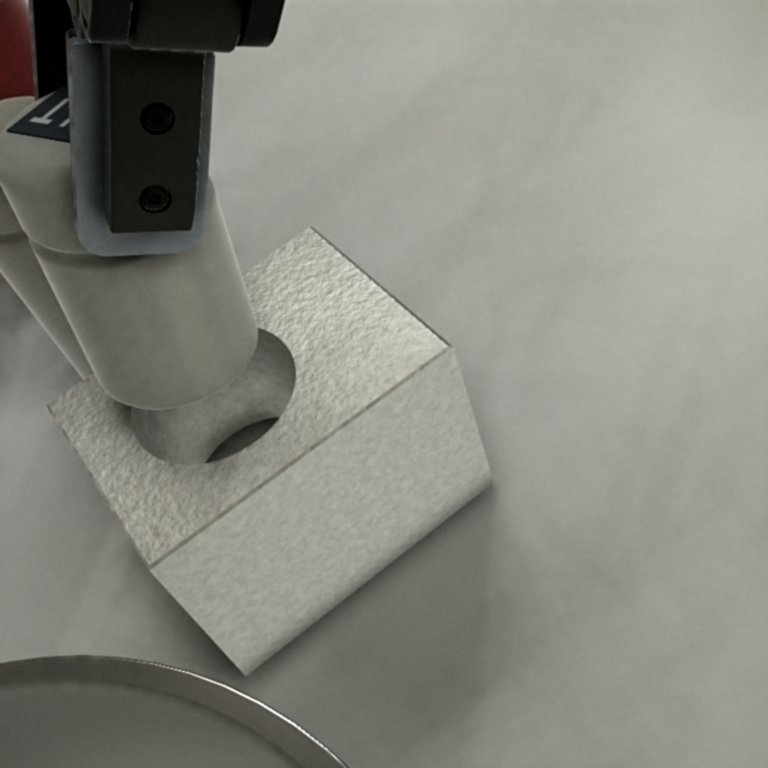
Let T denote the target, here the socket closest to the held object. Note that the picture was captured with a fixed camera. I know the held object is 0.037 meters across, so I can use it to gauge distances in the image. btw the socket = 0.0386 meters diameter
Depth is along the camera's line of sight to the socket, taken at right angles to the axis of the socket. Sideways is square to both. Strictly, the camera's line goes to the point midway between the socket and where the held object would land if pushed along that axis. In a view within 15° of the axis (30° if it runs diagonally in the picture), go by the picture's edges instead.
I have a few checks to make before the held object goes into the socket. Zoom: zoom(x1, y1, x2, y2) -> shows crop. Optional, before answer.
zoom(40, 190, 370, 520)
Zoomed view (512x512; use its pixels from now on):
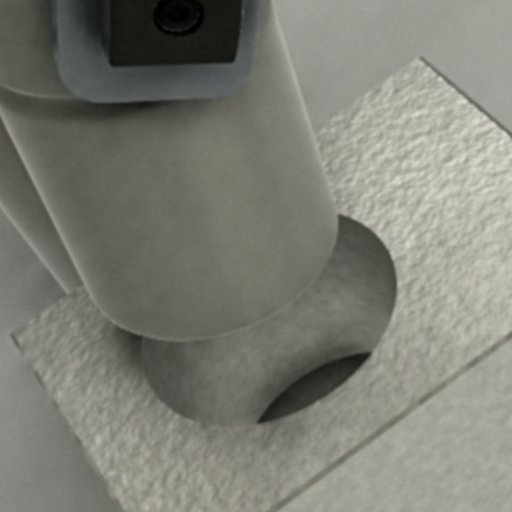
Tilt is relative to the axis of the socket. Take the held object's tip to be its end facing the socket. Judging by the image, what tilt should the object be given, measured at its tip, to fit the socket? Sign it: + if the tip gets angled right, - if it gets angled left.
8°
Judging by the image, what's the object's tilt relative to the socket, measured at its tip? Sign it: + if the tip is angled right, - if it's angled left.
-8°
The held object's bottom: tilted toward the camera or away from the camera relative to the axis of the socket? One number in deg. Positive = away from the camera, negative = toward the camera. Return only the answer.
-2
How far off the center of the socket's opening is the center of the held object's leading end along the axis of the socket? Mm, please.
4.1 mm
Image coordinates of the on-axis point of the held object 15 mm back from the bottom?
(185, 177)
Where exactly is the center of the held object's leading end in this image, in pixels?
(217, 255)
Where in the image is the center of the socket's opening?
(267, 312)
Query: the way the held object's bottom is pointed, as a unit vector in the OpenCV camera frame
[0.14, 0.70, 0.70]
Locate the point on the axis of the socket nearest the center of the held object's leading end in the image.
(256, 294)
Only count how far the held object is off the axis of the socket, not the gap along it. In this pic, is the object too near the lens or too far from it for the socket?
Too far
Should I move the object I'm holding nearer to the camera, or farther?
I should move it nearer.
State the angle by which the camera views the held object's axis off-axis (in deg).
50°
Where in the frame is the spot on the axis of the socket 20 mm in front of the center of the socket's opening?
(211, 221)
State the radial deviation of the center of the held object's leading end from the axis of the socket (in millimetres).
11.4 mm
